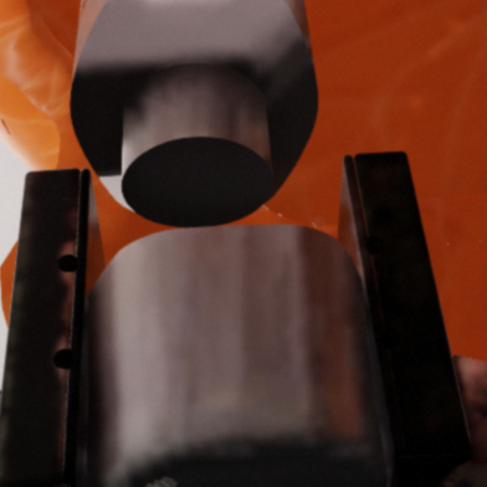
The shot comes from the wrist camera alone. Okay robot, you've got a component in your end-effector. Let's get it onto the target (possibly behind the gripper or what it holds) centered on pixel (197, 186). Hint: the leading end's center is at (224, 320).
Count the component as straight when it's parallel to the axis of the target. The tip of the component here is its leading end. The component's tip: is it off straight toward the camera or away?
Toward, by 8°.
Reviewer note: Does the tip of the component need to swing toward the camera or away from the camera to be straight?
The tip needs to swing 8° away from the camera.
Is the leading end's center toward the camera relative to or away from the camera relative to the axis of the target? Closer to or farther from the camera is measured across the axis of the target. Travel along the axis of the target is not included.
Away
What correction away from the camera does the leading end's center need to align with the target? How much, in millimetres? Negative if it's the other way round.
-2.7
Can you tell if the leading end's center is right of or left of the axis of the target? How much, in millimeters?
2.5 mm right
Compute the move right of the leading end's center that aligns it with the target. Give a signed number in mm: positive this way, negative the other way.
-2.5
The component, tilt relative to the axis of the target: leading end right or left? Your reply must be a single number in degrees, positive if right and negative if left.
-1
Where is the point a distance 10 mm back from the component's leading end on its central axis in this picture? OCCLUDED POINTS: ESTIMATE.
(230, 411)
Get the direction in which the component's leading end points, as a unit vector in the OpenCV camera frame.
[-0.08, -0.79, 0.61]
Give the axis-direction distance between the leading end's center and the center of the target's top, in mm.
16.5
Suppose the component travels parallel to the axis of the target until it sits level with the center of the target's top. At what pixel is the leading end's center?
(219, 198)
